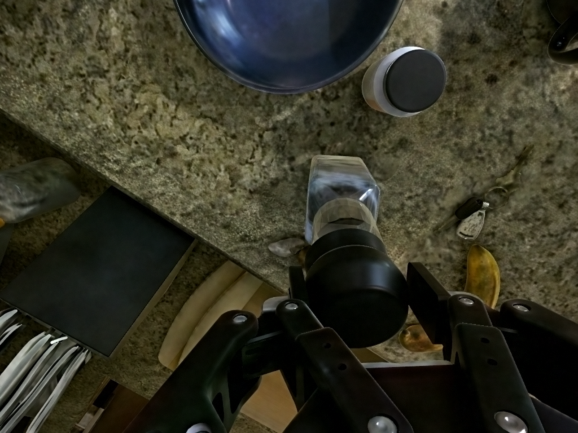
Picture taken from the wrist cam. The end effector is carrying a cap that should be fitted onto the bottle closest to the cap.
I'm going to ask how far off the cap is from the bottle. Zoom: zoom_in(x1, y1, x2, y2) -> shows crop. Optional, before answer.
zoom_in(250, 200, 400, 350)
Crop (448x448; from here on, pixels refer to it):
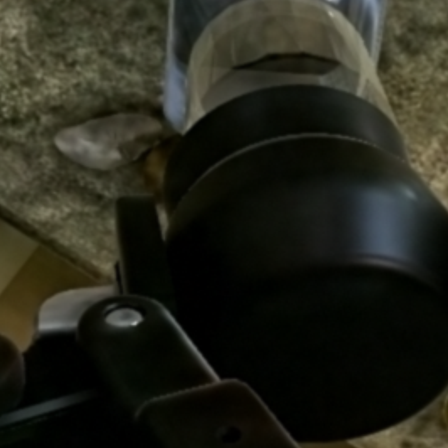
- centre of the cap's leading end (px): (284, 184)
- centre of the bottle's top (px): (290, 155)
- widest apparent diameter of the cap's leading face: 249 px
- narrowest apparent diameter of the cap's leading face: 185 px
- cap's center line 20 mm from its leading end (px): (304, 259)
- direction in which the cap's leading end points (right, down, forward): [-0.02, -0.54, 0.84]
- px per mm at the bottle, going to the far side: 4.4
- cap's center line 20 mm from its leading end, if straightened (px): (293, 240)
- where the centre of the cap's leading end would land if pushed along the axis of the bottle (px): (280, 156)

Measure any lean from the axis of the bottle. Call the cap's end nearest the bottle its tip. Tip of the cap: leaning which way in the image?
Left

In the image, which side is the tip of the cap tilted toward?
Left

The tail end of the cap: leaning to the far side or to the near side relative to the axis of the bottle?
far side
